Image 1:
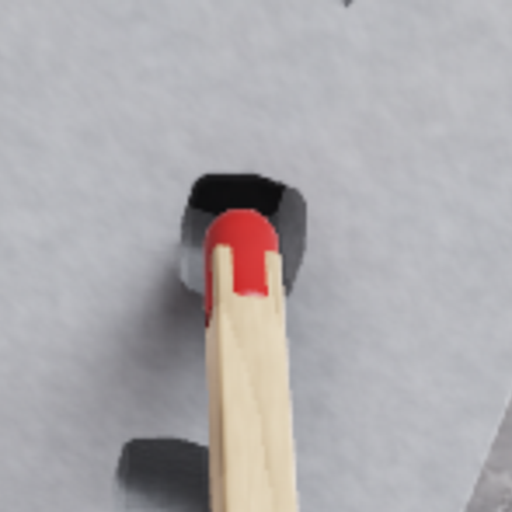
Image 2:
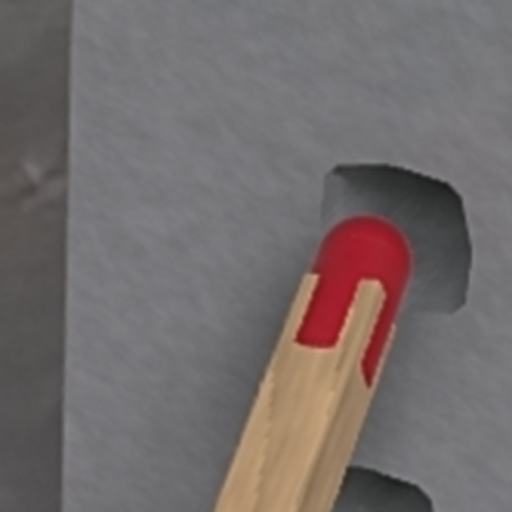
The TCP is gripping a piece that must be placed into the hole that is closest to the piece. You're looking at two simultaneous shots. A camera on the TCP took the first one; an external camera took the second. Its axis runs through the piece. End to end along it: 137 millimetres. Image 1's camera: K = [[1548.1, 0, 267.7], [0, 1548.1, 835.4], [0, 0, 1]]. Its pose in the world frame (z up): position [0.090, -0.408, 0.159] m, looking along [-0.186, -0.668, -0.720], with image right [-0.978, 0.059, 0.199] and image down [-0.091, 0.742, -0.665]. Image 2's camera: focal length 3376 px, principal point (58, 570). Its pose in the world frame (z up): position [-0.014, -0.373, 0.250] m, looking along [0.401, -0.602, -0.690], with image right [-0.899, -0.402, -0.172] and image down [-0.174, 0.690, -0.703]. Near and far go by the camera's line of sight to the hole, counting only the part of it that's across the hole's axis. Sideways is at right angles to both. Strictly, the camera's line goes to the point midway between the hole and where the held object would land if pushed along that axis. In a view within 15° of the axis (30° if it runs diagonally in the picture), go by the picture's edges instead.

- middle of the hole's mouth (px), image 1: (242, 240)
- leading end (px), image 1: (239, 223)
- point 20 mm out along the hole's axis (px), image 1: (248, 303)
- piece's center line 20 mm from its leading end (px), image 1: (246, 371)
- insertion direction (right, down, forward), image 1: [-0.04, -0.59, 0.81]
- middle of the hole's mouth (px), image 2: (395, 239)
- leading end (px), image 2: (378, 225)
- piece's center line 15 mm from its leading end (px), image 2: (318, 386)
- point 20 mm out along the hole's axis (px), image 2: (279, 367)
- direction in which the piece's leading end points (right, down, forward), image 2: [0.33, -0.83, 0.45]
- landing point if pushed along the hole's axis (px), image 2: (386, 216)
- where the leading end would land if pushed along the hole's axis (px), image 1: (239, 219)
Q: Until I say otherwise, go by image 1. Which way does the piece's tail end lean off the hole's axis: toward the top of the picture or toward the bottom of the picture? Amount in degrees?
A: 24.1 deg down
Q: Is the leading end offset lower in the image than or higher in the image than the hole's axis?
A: higher
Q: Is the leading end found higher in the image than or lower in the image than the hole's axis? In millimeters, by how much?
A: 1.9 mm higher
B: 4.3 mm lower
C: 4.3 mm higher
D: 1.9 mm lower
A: A
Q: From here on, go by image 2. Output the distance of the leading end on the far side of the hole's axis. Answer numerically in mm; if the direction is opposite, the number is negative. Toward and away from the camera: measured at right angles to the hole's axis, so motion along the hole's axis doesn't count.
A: -1.0
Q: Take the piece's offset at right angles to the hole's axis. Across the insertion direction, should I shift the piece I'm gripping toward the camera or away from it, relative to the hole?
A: I should shift it away from the camera.
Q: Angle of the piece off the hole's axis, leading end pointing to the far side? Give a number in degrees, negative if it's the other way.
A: -16.0
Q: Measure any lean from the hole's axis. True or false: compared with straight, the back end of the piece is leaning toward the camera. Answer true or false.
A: false
